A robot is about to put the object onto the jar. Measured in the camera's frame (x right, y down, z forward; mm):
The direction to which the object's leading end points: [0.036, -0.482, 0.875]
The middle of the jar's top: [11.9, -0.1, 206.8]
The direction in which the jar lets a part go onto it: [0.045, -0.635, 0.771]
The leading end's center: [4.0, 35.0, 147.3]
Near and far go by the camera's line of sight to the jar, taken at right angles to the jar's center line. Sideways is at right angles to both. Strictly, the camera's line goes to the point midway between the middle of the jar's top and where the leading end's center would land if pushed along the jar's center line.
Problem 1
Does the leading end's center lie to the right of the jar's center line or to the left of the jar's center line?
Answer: Left
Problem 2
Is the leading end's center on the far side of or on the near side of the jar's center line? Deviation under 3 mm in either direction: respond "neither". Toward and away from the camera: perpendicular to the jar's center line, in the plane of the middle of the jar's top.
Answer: Near side
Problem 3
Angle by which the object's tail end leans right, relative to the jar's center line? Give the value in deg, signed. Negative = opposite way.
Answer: 1
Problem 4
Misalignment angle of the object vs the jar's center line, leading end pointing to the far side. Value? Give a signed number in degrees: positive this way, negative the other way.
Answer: 11
